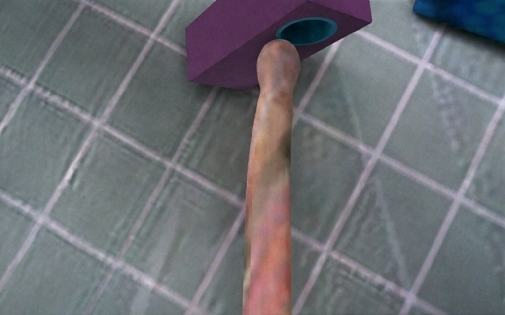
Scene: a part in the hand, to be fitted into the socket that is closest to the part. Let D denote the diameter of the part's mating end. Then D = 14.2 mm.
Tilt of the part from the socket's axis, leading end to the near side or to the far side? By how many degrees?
far side, 2°
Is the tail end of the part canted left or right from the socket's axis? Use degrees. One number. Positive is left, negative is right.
6
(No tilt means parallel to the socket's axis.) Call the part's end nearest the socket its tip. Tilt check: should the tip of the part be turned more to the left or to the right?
left
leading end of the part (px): (279, 41)
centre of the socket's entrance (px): (306, 32)
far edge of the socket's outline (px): (306, 43)
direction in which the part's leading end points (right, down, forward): [0.03, -0.98, 0.19]
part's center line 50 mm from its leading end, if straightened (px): (295, 191)
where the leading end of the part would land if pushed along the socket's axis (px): (278, 35)
